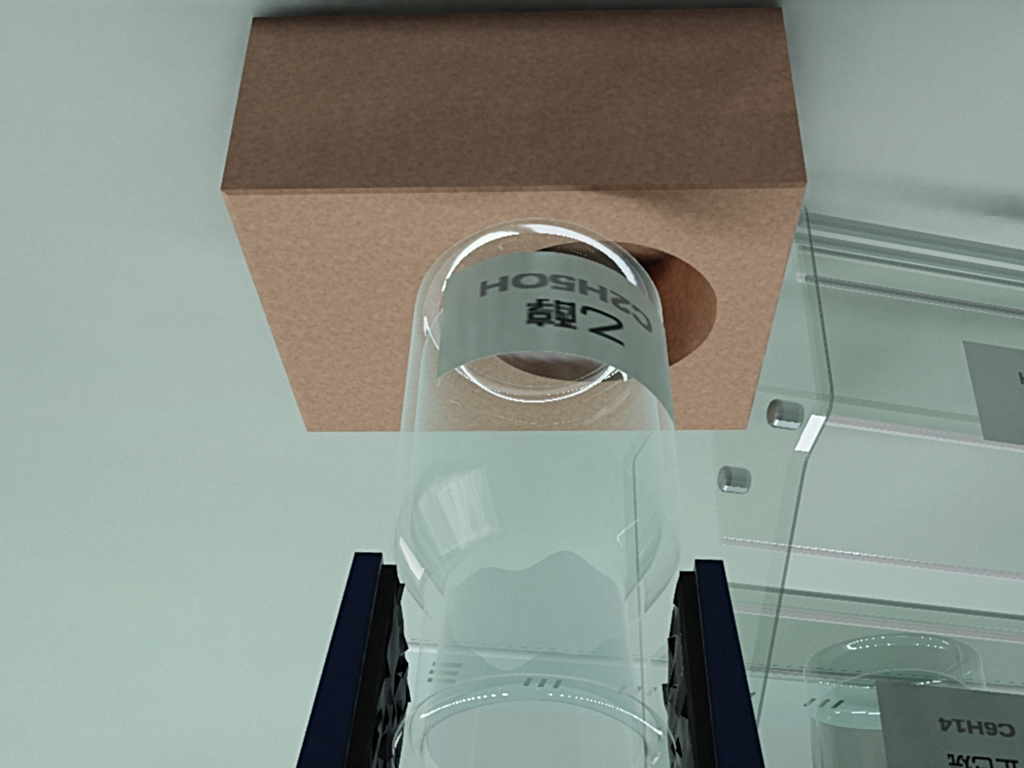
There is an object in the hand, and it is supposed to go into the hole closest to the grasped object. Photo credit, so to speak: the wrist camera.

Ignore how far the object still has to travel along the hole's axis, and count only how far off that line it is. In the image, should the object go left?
No
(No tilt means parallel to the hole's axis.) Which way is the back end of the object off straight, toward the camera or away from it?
Toward the camera, by 15°.
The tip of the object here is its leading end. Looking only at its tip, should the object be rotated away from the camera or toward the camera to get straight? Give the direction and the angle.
Toward the camera, 15°
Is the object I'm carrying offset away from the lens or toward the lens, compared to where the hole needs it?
It's offset toward the lens.
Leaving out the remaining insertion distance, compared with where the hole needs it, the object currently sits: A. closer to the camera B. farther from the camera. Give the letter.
A
